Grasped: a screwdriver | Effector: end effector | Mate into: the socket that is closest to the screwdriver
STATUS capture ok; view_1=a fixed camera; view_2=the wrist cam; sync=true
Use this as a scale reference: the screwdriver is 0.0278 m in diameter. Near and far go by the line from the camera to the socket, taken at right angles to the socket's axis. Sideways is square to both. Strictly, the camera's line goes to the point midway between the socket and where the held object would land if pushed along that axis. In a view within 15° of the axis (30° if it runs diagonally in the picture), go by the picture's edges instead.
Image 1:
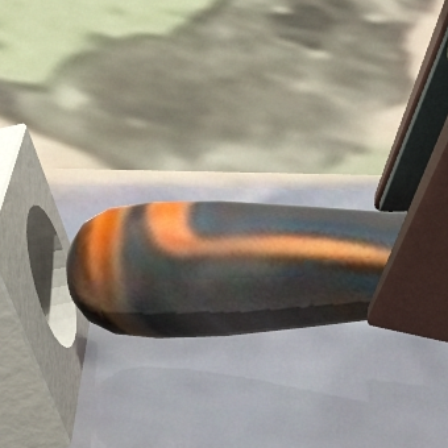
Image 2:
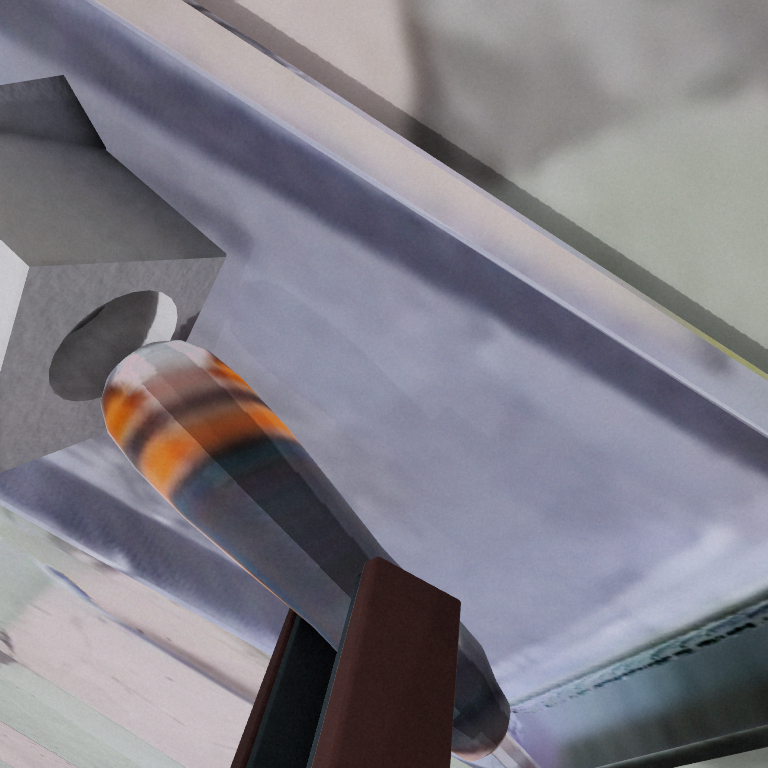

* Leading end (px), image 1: (72, 272)
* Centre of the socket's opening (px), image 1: (52, 276)
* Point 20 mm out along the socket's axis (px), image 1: (146, 256)
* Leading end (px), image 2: (132, 361)
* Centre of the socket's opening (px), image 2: (118, 347)
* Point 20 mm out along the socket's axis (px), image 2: (183, 408)
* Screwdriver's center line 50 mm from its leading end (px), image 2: (295, 531)
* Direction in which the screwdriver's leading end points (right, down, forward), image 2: [-0.69, -0.72, -0.01]
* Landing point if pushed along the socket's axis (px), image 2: (118, 348)
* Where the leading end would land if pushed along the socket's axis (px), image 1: (52, 276)
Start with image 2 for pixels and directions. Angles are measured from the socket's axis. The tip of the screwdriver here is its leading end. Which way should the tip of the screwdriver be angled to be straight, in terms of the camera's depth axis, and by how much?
Away from the camera, 11°
